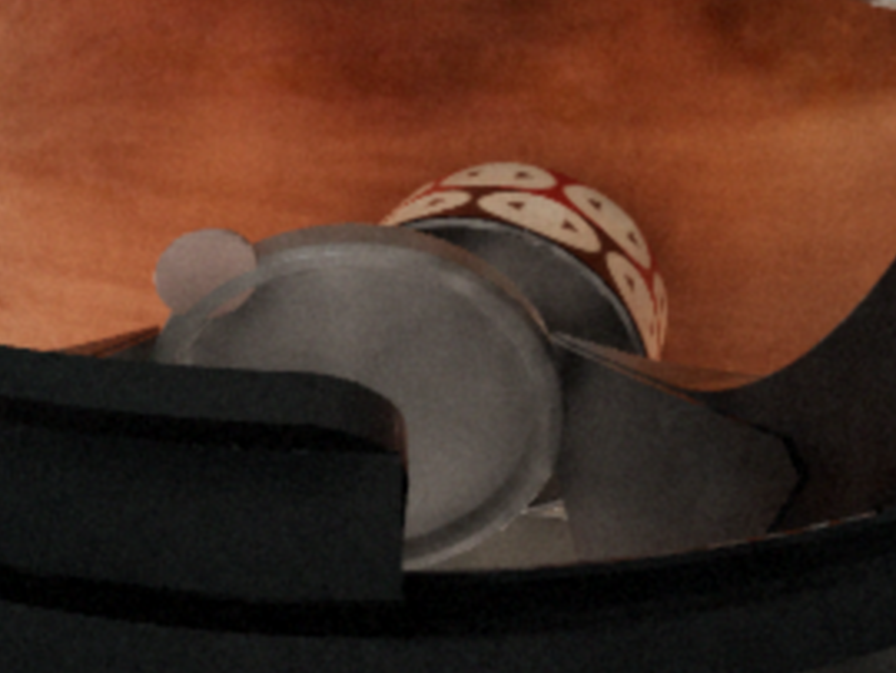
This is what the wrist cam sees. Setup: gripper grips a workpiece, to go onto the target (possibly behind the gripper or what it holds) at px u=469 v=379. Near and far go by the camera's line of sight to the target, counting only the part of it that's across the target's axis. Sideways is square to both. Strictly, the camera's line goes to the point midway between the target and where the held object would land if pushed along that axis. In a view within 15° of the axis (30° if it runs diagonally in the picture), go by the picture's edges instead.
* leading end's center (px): (355, 400)
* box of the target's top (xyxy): [304, 216, 650, 517]
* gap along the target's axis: 15.6 mm
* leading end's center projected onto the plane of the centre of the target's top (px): (389, 358)
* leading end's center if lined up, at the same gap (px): (440, 425)
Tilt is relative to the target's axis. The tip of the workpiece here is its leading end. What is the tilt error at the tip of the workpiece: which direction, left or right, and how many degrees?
Left, 20°
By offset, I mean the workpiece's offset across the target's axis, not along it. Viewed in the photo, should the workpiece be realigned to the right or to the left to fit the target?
Right
